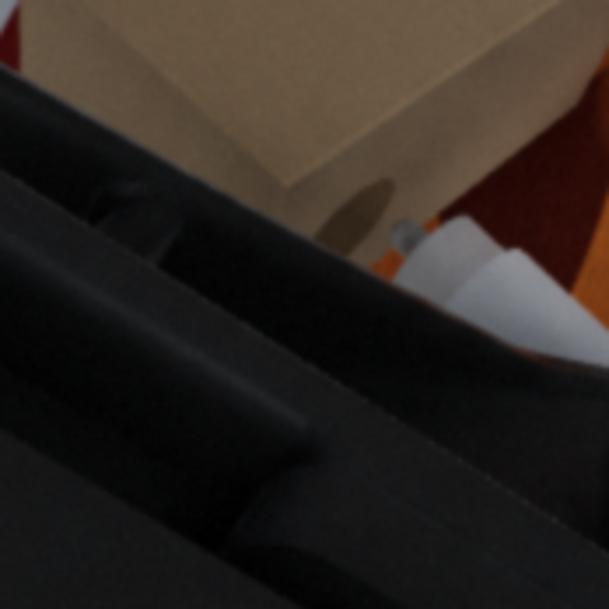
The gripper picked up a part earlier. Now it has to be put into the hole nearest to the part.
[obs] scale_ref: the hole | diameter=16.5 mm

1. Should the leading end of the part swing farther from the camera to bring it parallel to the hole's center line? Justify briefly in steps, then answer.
If it were straight, the part would be seen about 76° from end-on
It's seen about 70° from end-on
Its tail end leans 76 - 70 = 6° closer to the camera, so its leading end points farther from the camera
Answer: no
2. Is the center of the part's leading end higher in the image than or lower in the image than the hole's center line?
higher
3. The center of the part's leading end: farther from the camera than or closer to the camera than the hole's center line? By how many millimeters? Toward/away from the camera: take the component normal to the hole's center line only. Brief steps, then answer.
Leading end at (394, 224), hole at (344, 232)
Gap along the axis ≈ 3.2 mm
Pushed straight in, it lands at (374, 206)
Its miss has a component of 4.4 px farther from the camera
Scale that way ≈ 2.36 px/mm
Offset = 4.4 / 2.36 = 1.9 mm
Answer: 1.9 mm farther
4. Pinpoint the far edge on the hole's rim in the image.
(358, 244)
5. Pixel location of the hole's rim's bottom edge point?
(295, 285)
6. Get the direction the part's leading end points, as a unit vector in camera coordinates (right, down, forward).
[-0.72, -0.66, 0.22]
